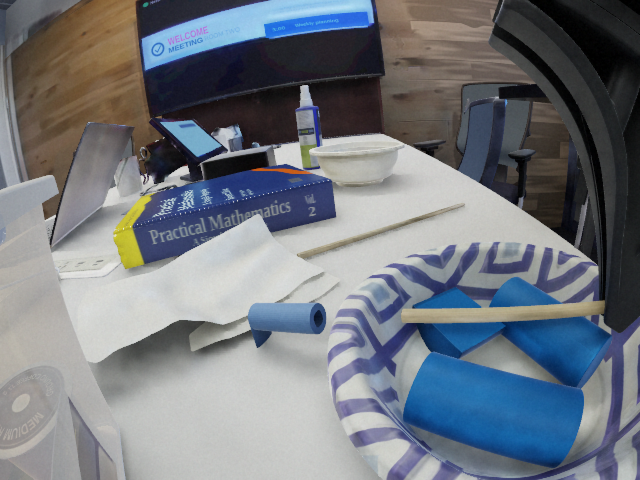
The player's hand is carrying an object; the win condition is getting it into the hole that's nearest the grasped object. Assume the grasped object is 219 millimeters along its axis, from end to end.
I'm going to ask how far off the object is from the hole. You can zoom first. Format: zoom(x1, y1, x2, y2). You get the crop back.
zoom(290, 230, 470, 410)
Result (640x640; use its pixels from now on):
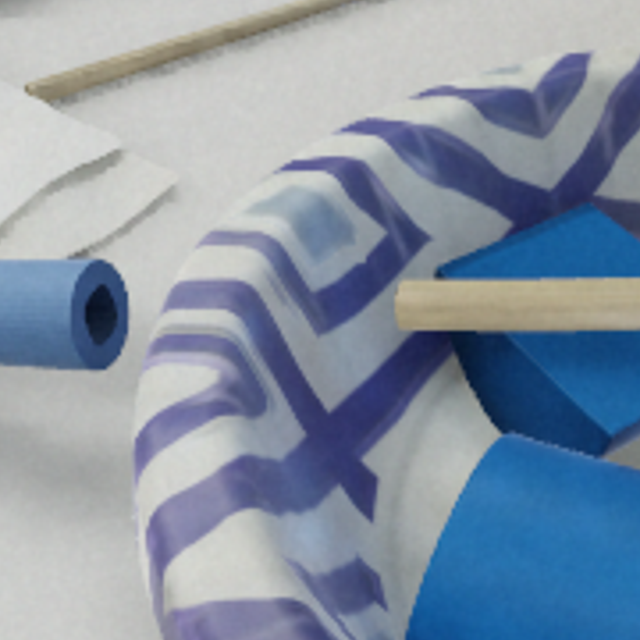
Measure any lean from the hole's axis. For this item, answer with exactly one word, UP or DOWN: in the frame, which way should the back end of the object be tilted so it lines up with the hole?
UP
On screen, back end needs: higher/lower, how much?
Higher, 2°
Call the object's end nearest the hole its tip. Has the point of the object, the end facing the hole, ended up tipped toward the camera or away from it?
Toward the camera
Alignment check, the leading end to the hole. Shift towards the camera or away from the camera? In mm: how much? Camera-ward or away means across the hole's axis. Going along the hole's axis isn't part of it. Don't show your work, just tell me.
2 mm towards
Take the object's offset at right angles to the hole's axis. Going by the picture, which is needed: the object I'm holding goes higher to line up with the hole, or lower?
lower
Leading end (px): x=399, y=304
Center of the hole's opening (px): x=101, y=315
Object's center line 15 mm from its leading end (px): x=526, y=305
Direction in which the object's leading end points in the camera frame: [-0.87, 0.06, 0.48]
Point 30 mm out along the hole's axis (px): x=316, y=316
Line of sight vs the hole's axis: 58 degrees
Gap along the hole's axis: 40 mm
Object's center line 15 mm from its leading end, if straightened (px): x=525, y=299
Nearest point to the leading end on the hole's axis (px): x=394, y=315
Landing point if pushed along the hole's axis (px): x=110, y=306
